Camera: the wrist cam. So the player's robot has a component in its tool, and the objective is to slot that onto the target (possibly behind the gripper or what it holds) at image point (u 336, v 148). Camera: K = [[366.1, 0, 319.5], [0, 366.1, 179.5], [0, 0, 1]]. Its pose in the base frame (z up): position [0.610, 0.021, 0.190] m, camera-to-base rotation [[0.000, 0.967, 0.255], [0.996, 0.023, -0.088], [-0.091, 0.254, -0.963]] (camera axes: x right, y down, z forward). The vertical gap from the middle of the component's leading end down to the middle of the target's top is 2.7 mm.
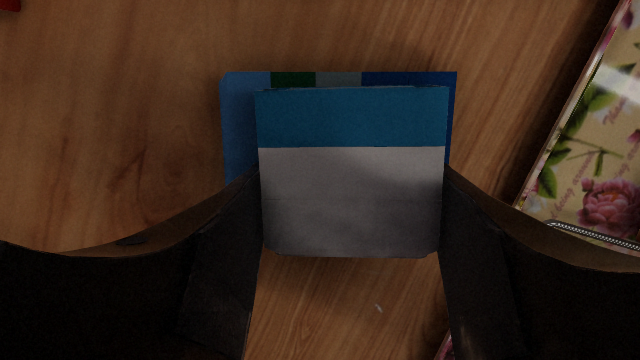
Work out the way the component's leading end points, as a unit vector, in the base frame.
[-0.02, 0.00, -1.00]
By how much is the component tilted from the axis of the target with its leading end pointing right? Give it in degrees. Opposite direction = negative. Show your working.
Leading end at (350,157)
30 mm back along its center line: (349,175)
If it were straight, that would be at (349,173)
The difference has a component of 0.4 px right
At about 2.85 px/mm, that's 0.4 / 2.85 = 0.1 mm
Its rear end leans asin(0.1 / 30) = 0° that way
=> 0
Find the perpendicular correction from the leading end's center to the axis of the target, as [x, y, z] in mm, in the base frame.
[-3.5, -6.3, 0.0]
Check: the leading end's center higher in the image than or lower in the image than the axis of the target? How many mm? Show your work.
Leading end at (350,157), target at (336,148)
Gap along the axis ≈ 2.7 mm
Pushed straight on, it lands at (350,156)
Its miss has a component of 7.8 px toward the bottom of the picture
Scale that way ≈ 2.25 px/mm
Offset = 7.8 / 2.25 = 3.5 mm
=> 3.5 mm lower
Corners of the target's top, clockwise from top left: (222,71), (458,70), (444,221), (231,214)
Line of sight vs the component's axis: 12 deg
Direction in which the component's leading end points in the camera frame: [0.09, -0.28, 0.96]
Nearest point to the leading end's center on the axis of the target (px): (335,149)
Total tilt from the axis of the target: 1 deg
